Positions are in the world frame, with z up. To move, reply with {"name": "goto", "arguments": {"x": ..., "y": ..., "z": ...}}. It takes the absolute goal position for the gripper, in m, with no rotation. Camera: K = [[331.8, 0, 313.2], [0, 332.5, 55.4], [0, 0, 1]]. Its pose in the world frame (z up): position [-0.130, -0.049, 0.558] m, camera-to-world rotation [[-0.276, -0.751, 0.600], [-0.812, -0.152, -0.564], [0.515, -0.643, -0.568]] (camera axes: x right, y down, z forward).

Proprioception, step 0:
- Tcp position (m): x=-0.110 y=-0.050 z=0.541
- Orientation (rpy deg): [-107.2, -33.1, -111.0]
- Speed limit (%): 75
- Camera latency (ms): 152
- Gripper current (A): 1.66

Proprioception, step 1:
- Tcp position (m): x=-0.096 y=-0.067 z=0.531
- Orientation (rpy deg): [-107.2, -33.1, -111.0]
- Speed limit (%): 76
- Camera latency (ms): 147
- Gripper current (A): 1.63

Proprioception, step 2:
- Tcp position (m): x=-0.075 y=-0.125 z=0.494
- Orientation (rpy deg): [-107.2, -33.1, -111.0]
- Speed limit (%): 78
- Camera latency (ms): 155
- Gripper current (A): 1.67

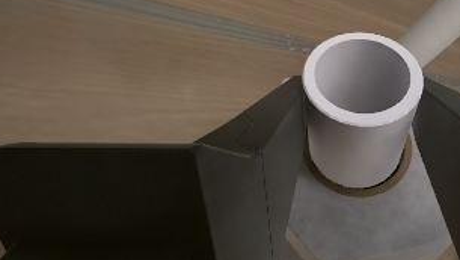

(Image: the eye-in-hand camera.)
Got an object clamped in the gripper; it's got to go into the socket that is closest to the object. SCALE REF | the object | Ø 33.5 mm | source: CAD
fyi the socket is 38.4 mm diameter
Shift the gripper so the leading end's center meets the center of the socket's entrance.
{"name": "goto", "arguments": {"x": -0.071, "y": -0.133, "z": 0.487}}
